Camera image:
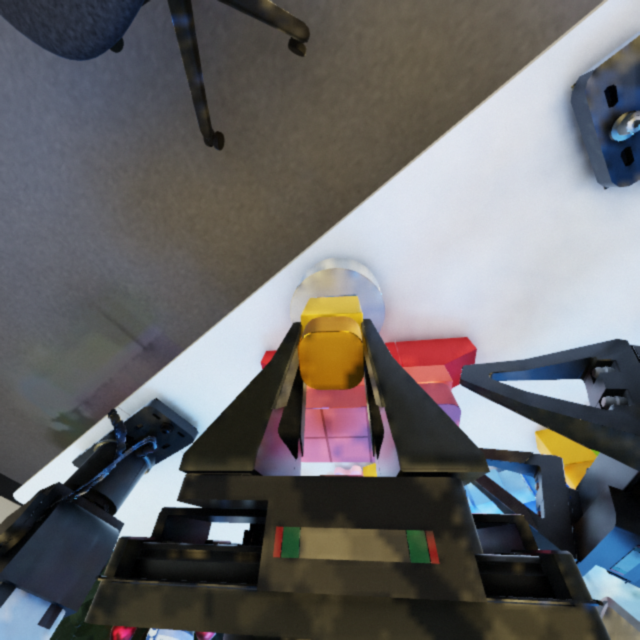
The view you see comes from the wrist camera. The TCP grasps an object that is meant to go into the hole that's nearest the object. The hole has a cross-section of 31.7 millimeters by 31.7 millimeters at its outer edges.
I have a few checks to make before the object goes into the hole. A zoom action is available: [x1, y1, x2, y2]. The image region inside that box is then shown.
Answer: [230, 240, 420, 430]
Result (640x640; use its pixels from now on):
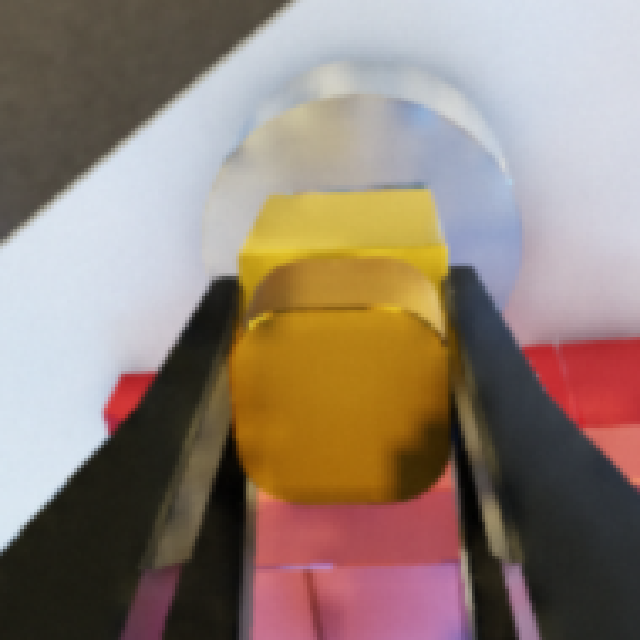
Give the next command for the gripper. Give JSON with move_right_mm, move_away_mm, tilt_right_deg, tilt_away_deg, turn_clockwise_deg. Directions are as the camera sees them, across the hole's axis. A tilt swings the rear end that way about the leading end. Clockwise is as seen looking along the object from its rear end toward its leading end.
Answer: {"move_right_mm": 1.4, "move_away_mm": 10.7, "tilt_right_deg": 0, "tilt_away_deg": 9, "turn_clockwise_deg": -2}
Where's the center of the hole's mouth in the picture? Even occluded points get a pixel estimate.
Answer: [359, 252]
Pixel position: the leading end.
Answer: [351, 269]
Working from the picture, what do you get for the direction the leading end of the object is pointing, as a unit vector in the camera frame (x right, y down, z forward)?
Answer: [0.08, -0.31, 0.95]
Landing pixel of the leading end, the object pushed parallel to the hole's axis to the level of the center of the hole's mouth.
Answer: [357, 209]
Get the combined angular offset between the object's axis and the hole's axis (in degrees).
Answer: 9°
